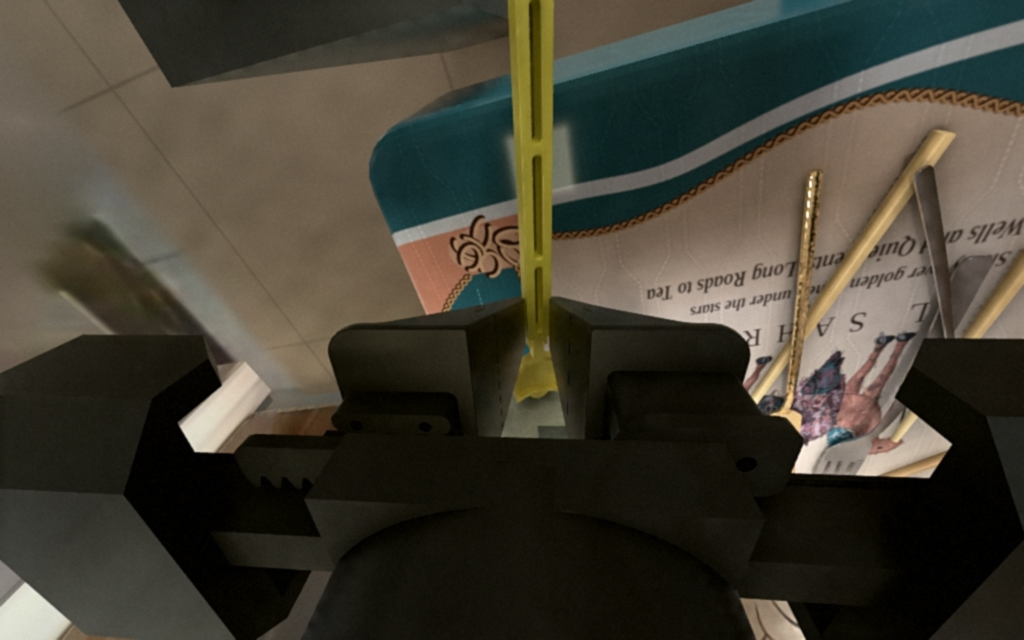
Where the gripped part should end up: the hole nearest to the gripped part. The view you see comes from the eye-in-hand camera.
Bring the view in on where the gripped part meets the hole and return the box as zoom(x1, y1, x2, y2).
zoom(480, 240, 720, 480)
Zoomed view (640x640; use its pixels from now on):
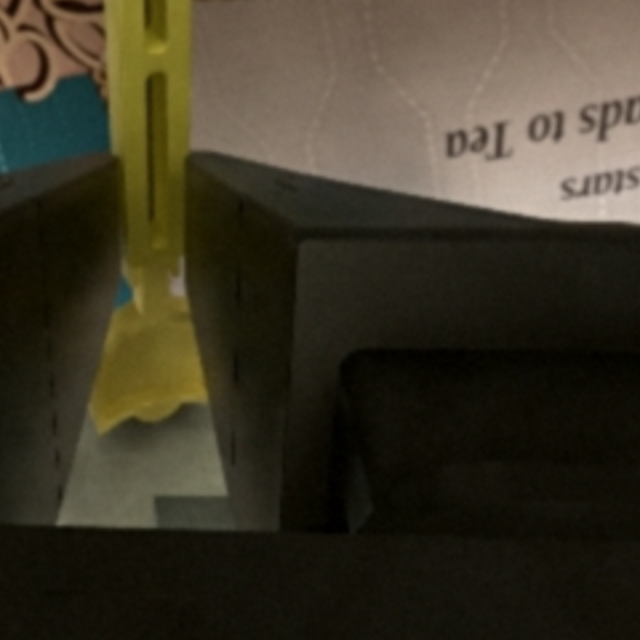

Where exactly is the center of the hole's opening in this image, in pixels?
(231, 514)

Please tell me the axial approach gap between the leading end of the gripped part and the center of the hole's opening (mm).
8.3

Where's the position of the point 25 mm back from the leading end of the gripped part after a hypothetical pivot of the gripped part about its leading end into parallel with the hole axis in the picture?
(139, 297)

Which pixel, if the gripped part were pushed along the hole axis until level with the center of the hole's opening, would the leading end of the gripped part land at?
(158, 444)

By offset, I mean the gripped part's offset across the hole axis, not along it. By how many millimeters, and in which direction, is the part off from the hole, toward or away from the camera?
15.4 mm away from the camera

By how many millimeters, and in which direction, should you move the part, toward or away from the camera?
15.4 mm toward the camera

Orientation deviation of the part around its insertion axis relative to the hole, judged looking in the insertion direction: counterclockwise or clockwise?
counterclockwise

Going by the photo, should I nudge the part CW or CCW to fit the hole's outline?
Nudge it 23° CW.

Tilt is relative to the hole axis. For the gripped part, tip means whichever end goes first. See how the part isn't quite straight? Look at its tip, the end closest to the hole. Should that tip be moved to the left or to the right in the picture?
Right

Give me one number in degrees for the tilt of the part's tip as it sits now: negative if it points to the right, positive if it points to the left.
+4°

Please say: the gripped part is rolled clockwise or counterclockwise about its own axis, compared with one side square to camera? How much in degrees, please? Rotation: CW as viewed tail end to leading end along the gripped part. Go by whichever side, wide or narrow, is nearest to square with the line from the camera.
19° counterclockwise

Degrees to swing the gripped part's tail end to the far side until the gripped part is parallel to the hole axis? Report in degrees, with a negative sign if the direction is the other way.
+1

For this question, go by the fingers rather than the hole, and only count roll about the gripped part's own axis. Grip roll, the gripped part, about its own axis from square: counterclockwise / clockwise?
counterclockwise
